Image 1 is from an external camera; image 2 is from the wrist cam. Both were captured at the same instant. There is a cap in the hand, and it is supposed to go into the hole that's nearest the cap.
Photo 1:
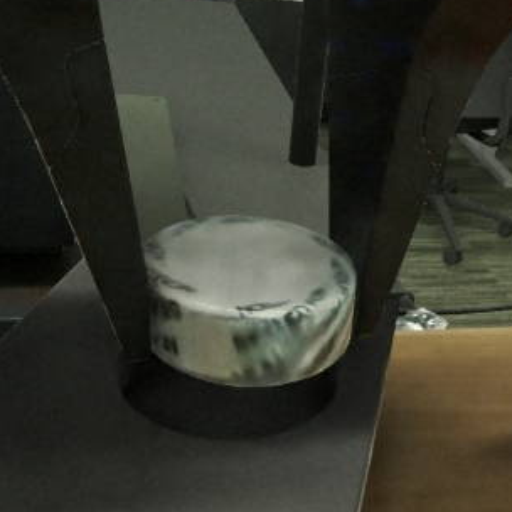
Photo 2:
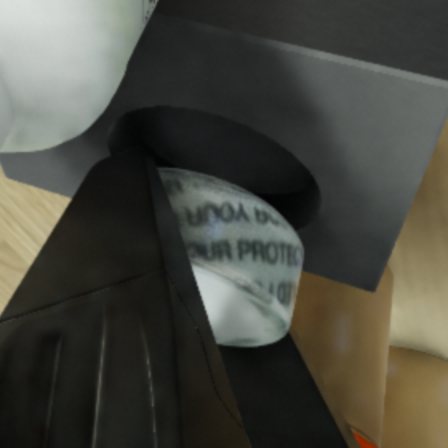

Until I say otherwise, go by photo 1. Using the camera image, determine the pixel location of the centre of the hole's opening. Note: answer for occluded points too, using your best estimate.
(232, 364)
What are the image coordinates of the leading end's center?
(248, 332)
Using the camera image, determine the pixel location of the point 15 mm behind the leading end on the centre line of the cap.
(252, 263)
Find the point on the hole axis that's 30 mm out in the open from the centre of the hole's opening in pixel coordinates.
(237, 227)
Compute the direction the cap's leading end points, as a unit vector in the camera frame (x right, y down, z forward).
[-0.16, 0.84, 0.51]
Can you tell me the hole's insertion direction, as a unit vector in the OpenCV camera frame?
[-0.15, 0.82, 0.54]
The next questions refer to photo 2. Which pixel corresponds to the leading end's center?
(202, 218)
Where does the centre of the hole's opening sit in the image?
(210, 175)
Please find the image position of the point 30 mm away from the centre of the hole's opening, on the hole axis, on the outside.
(157, 329)
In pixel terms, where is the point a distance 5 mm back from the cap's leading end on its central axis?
(195, 242)
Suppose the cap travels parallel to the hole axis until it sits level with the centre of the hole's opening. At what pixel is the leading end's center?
(214, 183)
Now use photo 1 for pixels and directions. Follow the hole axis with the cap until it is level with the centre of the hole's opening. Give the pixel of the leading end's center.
(246, 364)
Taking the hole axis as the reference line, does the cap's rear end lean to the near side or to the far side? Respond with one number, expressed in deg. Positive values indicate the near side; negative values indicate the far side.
-2.0
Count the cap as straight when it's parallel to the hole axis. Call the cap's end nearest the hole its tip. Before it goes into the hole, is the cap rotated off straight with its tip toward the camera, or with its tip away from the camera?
It's rotated with its tip toward the camera.
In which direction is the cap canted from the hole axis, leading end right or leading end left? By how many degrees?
left, 0.8°
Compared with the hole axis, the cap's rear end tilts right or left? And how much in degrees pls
right, 0.8°
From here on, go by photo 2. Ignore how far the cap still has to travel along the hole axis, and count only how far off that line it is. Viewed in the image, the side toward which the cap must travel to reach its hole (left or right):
Left
